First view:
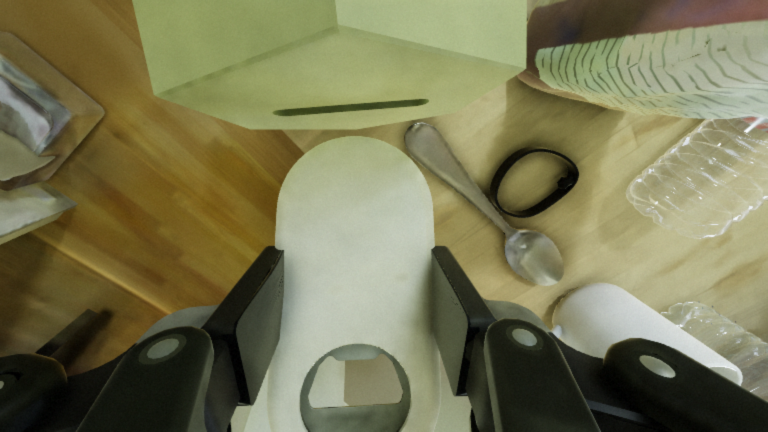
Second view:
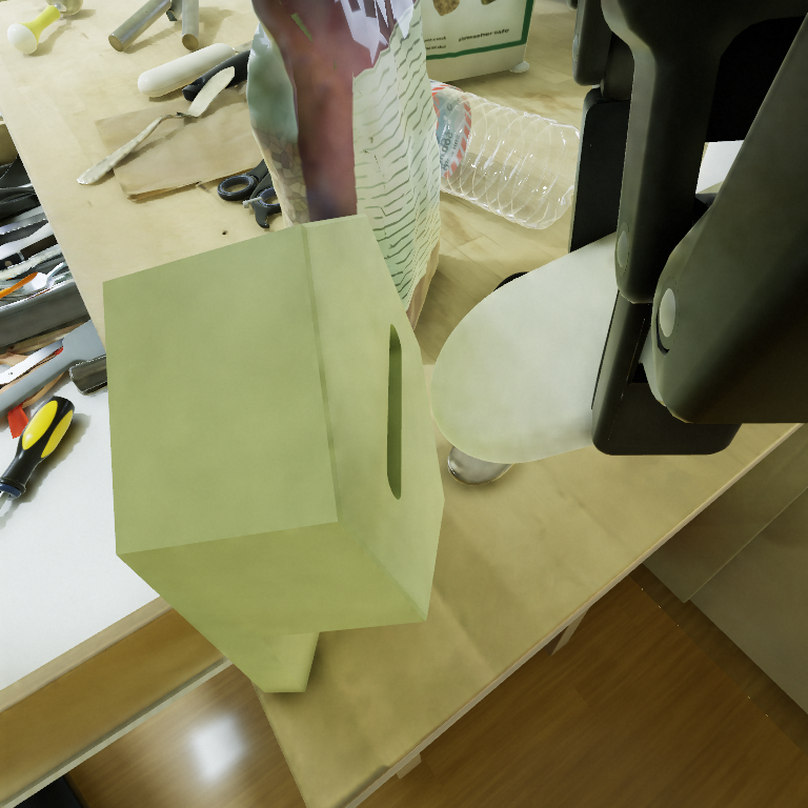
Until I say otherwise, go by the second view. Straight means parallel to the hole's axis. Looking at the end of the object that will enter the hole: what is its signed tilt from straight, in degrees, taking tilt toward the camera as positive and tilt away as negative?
-19°

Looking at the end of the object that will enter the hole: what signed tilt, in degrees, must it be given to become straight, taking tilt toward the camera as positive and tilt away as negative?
19°

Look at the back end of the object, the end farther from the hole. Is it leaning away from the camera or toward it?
Toward it

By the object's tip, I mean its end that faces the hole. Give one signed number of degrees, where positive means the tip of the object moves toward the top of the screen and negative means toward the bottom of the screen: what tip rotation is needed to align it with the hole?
9

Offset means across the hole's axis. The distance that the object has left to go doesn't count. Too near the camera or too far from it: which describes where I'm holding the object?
Too far from it.
